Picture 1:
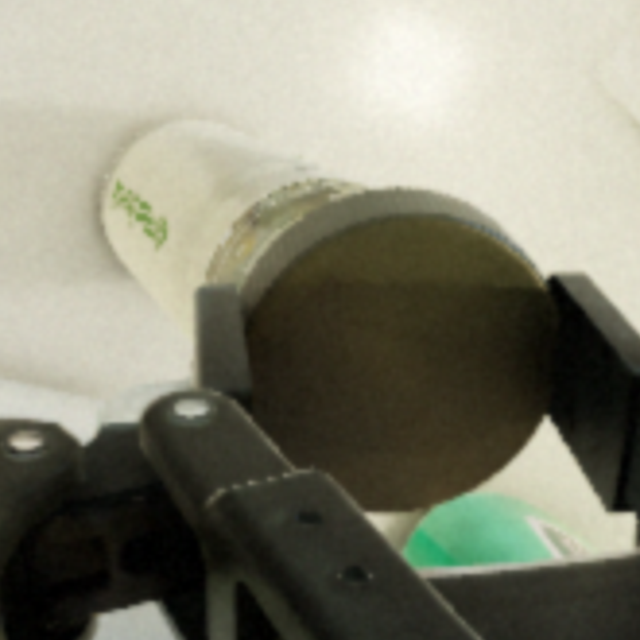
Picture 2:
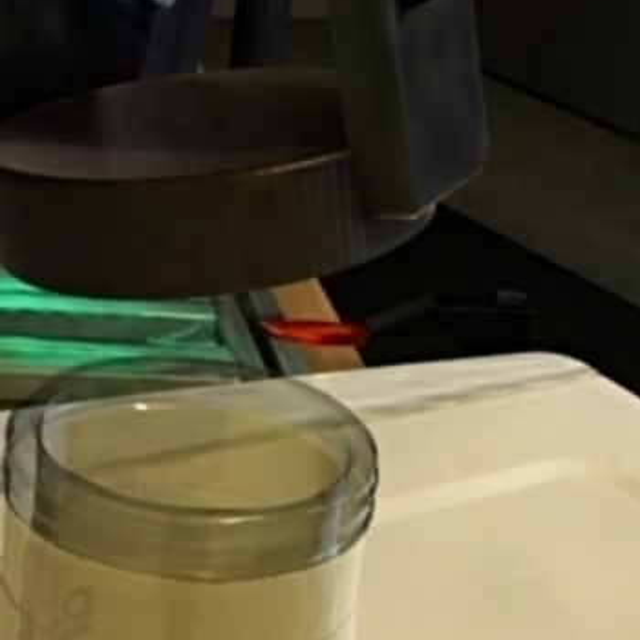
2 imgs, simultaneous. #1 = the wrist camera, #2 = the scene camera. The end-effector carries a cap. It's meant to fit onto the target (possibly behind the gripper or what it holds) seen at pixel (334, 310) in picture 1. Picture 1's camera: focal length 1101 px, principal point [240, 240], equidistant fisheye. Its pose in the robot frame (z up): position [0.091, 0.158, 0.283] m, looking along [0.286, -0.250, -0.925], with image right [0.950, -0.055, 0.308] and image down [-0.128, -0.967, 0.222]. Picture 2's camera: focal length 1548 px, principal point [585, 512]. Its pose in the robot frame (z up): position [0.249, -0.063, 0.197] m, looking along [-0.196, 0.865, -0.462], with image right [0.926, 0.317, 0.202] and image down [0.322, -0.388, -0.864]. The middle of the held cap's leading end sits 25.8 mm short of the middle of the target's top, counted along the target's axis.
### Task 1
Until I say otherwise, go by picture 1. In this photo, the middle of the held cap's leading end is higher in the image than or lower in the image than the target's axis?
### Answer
higher
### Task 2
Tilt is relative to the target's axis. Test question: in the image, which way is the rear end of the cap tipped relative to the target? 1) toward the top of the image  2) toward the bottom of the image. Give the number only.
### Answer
2
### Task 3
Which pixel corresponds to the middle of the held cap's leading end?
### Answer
[387, 339]
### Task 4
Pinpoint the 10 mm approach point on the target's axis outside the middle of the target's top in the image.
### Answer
[356, 326]
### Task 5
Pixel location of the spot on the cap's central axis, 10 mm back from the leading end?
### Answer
[401, 366]
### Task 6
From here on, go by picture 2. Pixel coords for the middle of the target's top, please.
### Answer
[199, 429]
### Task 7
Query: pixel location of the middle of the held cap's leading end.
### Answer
[221, 225]
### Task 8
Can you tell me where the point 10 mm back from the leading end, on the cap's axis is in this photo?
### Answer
[207, 142]
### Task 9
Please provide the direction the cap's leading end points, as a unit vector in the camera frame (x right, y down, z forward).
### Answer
[0.05, 0.88, 0.48]
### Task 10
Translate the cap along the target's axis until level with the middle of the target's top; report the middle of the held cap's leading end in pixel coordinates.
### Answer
[202, 417]
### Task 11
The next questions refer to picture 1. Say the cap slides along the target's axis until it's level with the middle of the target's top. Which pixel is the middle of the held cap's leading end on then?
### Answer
[326, 296]
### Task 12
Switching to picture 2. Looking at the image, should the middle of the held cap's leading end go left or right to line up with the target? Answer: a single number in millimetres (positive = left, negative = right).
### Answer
0.2
